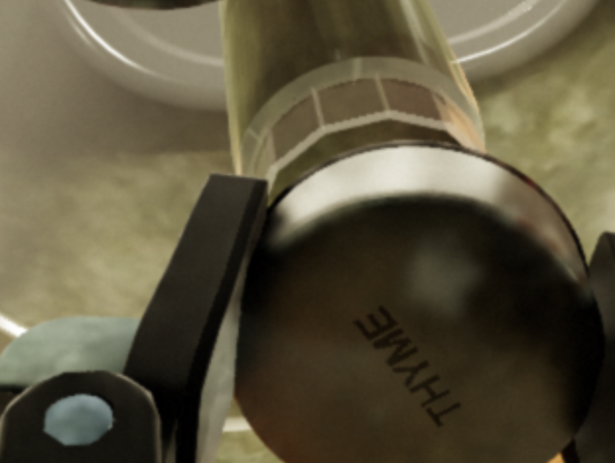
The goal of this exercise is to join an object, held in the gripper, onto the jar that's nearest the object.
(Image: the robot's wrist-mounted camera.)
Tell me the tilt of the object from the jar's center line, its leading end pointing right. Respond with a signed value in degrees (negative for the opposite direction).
9

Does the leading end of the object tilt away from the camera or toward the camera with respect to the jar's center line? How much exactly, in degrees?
Away, 19 deg

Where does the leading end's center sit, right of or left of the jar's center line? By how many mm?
Right, 1.7 mm

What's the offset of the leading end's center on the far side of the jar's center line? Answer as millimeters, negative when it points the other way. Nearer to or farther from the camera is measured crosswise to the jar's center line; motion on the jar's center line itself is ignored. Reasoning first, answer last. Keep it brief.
Leading end at (413, 302), jar at (376, 214)
Gap along the axis ≈ 22.5 mm
Pushed straight on, it lands at (381, 191)
Its miss has a component of 20.7 px toward the camera
Scale that way ≈ 4.94 px/mm
Offset = 20.7 / 4.94 = 4.2 mm
Answer: -4.2

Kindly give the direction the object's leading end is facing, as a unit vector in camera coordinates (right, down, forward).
[0.05, -0.42, 0.91]

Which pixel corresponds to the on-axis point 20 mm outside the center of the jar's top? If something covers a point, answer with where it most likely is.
(402, 311)

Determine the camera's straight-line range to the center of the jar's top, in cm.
12.7 cm

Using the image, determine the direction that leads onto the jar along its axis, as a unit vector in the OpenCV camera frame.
[-0.18, -0.65, 0.73]

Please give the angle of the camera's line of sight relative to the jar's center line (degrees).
43 deg

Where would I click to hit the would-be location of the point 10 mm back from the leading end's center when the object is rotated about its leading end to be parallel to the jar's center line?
(431, 363)

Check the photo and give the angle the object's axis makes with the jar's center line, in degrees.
21 deg
